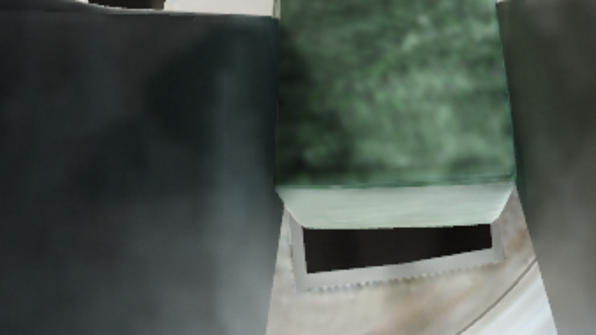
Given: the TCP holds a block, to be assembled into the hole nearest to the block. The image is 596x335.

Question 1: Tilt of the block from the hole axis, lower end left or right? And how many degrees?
Right, 1°
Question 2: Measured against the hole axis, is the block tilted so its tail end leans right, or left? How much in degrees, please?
Left, 1°
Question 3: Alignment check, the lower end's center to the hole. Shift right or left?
Left
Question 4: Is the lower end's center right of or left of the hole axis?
Right
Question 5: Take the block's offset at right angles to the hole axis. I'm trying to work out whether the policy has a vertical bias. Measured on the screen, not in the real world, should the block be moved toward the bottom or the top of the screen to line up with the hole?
Bottom
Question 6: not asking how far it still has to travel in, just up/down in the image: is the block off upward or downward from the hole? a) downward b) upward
b
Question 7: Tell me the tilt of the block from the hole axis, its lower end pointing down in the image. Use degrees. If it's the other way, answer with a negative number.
1
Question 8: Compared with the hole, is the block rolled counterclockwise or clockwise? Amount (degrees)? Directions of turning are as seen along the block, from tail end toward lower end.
Clockwise, 8°
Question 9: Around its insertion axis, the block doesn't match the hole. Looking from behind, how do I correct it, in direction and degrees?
Counter-clockwise by 8°
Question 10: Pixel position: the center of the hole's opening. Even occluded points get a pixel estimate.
[384, 176]
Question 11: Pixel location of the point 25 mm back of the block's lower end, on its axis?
[386, 79]
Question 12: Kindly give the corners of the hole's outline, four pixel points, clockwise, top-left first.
[272, 101], [464, 69], [511, 260], [295, 294]
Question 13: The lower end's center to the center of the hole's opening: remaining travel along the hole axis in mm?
Unclear when looking along the axis: probably 14 to 29 mm. A side view would settle it.
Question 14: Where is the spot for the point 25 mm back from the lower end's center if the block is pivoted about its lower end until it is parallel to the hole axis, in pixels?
[389, 84]
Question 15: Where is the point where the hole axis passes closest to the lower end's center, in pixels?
[382, 153]
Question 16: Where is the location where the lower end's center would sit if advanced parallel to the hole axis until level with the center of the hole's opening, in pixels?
[393, 158]
